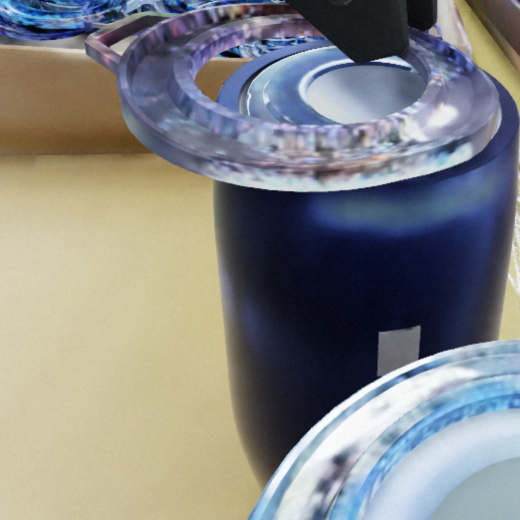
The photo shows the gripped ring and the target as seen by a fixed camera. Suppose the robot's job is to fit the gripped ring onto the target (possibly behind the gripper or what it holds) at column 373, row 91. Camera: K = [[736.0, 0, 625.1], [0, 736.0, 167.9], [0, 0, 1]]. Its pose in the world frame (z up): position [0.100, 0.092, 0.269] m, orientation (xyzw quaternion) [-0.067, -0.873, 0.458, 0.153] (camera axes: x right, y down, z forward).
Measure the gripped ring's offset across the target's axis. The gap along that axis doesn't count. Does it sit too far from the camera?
No.

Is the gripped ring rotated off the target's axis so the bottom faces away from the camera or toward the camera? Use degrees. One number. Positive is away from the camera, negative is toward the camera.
0

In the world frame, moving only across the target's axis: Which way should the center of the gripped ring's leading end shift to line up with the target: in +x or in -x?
-x

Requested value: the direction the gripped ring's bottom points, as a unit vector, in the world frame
[0.01, 0.00, -1.00]

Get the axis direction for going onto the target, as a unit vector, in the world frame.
[0.00, 0.00, -1.00]

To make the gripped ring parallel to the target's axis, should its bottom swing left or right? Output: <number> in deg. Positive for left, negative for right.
0
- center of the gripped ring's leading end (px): (306, 92)
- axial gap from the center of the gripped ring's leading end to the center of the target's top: 9.8 mm
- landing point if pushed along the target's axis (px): (307, 131)
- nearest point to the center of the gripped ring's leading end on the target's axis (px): (374, 55)
